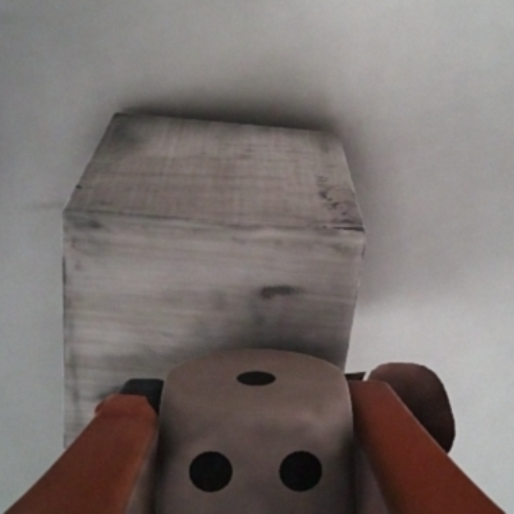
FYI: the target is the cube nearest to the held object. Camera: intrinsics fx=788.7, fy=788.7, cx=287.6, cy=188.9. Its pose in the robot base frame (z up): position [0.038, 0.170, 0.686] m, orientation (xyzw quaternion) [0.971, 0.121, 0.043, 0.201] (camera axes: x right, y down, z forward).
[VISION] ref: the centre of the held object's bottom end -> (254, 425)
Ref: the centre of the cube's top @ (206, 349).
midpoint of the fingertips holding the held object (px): (255, 432)
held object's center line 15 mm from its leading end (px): (255, 470)
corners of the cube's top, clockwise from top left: (59, 208), (369, 234), (330, 468), (61, 452)
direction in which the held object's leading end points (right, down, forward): [-0.04, -0.14, 0.99]
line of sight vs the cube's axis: 35°
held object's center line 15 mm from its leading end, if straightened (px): (254, 495)
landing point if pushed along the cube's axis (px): (255, 389)
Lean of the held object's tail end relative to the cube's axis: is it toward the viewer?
yes
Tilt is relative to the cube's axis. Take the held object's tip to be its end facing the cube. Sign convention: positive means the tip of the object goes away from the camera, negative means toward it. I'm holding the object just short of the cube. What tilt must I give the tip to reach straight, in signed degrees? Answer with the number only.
-16
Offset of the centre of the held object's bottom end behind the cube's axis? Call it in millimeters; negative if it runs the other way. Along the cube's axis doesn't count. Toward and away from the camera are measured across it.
7.7
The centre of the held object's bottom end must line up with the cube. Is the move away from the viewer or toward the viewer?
toward
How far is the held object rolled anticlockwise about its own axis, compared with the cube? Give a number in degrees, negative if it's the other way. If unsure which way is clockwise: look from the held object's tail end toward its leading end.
5
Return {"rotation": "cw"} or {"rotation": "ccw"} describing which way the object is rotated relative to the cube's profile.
{"rotation": "ccw"}
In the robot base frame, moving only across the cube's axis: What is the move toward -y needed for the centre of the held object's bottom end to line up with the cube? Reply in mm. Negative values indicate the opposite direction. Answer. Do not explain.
-6.0
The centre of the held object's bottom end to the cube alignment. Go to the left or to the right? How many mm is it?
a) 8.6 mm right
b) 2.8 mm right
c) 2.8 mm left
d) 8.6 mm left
d
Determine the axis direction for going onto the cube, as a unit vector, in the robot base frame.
[0.00, 0.00, -1.00]
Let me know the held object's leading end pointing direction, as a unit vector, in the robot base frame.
[0.06, -0.27, -0.96]
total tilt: 16°
